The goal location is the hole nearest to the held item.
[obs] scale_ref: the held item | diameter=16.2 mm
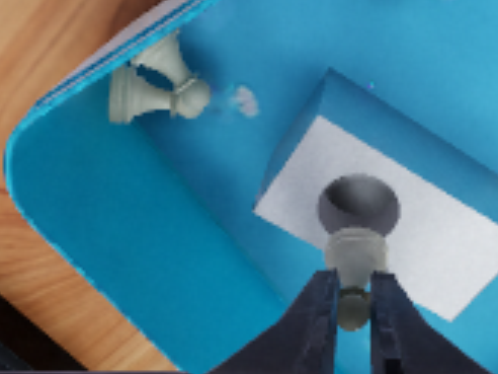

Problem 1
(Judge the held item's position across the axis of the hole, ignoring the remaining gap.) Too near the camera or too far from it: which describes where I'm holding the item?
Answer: Too far from it.
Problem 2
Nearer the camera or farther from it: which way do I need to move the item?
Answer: Nearer the camera.
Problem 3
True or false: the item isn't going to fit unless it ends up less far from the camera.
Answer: True
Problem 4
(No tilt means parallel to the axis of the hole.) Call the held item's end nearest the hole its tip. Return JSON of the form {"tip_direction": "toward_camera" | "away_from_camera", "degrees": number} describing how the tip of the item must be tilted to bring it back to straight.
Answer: {"tip_direction": "away_from_camera", "degrees": 11}
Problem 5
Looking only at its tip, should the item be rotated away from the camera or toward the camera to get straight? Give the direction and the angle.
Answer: Away from the camera, 11°
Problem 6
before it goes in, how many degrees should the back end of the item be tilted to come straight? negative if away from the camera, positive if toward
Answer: +11°
